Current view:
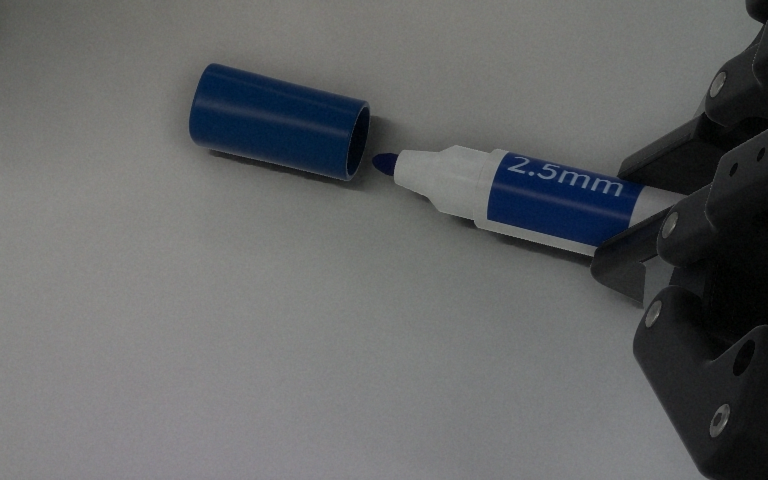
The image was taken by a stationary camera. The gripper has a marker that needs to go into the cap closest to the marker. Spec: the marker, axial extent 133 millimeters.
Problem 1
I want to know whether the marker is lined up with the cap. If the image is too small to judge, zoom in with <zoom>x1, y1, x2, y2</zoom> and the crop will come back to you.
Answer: <zoom>240, 0, 500, 260</zoom>
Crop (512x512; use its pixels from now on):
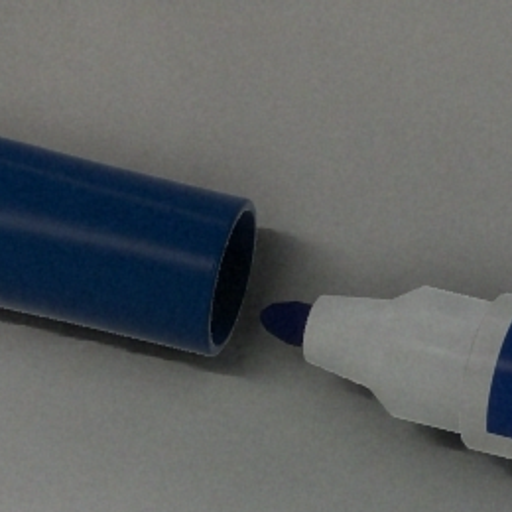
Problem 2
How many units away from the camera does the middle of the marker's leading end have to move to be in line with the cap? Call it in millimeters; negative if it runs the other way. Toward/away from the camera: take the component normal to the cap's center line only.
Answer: 0.6
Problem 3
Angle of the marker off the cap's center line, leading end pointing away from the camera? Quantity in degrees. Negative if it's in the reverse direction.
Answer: 7
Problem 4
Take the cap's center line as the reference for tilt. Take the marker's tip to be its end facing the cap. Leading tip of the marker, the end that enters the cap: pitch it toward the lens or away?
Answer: Toward the lens
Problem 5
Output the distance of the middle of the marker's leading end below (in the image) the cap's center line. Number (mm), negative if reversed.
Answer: 2.9
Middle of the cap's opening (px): (233, 278)
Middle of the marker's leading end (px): (260, 314)
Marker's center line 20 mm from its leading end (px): (448, 360)
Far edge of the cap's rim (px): (247, 281)
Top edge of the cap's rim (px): (249, 210)
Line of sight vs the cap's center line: 78°
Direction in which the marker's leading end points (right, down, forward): [-0.92, -0.24, 0.31]
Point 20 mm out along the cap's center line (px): (426, 324)
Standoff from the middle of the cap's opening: 3.7 mm
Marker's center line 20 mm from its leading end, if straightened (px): (454, 361)
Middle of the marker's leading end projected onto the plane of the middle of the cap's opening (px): (225, 305)
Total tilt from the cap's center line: 7°
